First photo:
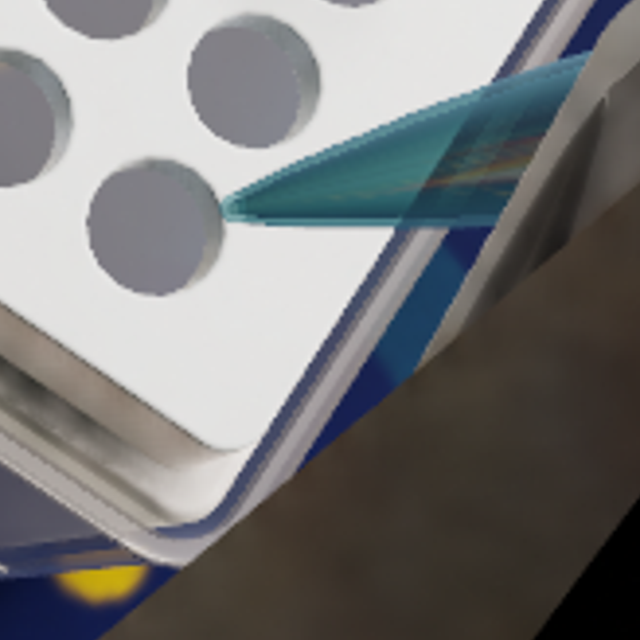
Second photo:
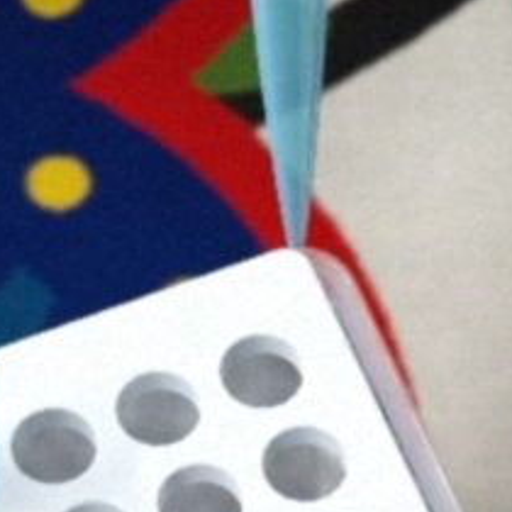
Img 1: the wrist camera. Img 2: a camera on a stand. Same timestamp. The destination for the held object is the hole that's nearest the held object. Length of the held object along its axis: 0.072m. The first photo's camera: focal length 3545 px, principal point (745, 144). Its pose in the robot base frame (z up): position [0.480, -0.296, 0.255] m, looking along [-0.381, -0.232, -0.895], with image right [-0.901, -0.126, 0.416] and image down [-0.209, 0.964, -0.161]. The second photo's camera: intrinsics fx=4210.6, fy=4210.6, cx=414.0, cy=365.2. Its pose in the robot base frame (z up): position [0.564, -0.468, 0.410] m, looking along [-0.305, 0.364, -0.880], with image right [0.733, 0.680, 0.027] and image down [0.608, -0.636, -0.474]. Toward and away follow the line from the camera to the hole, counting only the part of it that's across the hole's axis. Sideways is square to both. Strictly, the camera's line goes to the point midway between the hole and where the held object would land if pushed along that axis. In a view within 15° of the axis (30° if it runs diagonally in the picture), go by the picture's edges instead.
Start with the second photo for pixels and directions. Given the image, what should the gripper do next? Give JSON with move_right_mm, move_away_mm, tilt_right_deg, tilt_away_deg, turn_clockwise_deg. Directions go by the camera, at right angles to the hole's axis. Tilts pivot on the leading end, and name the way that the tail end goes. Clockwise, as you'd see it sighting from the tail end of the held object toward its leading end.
{"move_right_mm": -3.1, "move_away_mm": -0.7, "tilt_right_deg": 1, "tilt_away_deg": -6, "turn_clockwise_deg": 0}
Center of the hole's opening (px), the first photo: (156, 226)
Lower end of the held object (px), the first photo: (233, 208)
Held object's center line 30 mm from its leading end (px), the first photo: (479, 159)
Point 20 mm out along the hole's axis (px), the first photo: (259, 172)
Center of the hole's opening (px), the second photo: (262, 370)
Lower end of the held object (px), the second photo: (296, 244)
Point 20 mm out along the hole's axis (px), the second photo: (261, 265)
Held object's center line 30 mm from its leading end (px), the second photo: (290, 35)
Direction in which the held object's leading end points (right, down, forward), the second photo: [-0.01, 0.56, 0.83]
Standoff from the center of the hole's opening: 22.5 mm
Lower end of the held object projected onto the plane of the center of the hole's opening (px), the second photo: (295, 363)
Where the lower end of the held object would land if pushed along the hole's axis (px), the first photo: (118, 266)
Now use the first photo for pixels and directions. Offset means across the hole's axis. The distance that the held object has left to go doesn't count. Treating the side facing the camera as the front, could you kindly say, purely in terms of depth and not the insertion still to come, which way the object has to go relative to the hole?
Toward the back
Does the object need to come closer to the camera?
No.
